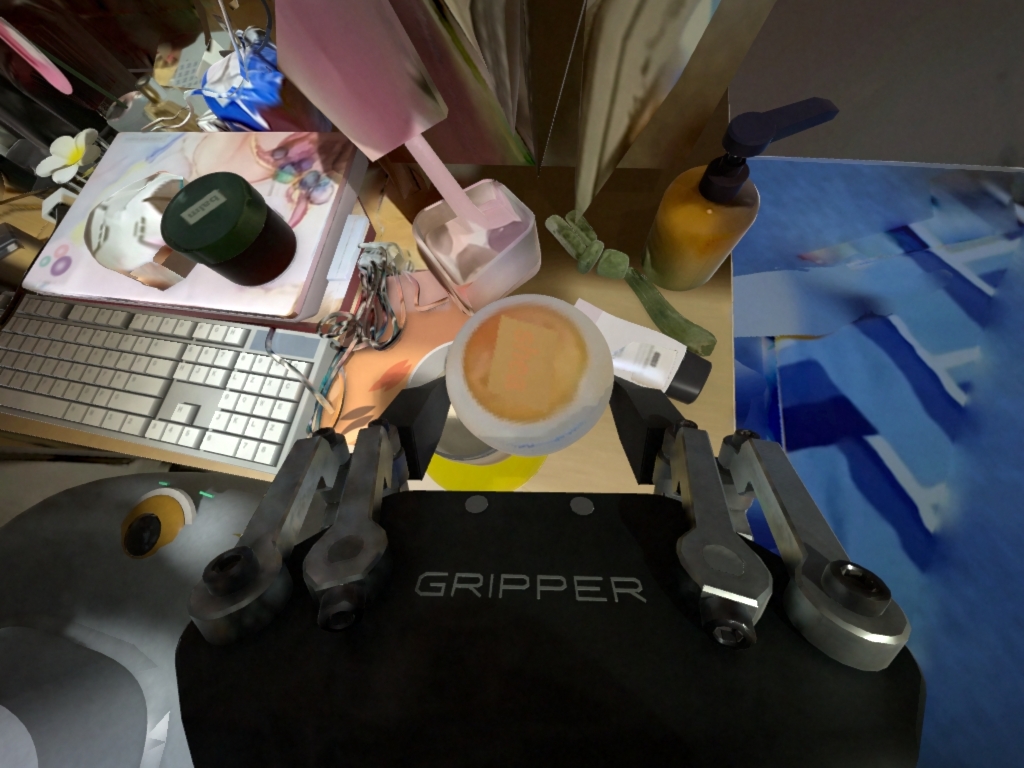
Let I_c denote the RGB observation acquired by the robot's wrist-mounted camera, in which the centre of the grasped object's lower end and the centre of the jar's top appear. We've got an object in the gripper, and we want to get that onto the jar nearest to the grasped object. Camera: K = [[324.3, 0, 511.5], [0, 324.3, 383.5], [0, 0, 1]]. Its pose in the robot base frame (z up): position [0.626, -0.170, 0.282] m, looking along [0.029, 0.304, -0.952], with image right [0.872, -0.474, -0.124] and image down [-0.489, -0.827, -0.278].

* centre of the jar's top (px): (462, 395)
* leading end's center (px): (528, 378)
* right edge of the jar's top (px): (524, 393)
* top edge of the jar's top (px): (464, 338)
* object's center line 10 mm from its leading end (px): (528, 372)
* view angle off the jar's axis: 21°
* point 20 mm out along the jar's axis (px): (450, 384)
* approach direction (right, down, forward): [0.12, 0.28, 0.95]
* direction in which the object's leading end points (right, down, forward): [0.05, 0.27, 0.96]
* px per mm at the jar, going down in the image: 1.9
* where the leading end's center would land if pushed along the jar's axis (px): (530, 386)
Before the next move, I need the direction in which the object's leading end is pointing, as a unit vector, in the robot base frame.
[-0.06, 0.05, -1.00]
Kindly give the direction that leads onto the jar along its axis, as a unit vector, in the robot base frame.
[0.00, 0.00, -1.00]
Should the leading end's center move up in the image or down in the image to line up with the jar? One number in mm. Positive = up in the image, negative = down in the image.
-3.5
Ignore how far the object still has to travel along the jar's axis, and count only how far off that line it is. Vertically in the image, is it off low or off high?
High
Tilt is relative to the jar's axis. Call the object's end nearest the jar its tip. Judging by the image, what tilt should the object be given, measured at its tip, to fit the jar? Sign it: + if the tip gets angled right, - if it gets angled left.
4°
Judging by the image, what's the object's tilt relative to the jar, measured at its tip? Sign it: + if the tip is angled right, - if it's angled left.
-4°
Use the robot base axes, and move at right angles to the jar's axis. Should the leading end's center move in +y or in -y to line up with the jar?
+y
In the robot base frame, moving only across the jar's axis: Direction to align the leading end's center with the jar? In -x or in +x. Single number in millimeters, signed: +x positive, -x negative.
-31.9
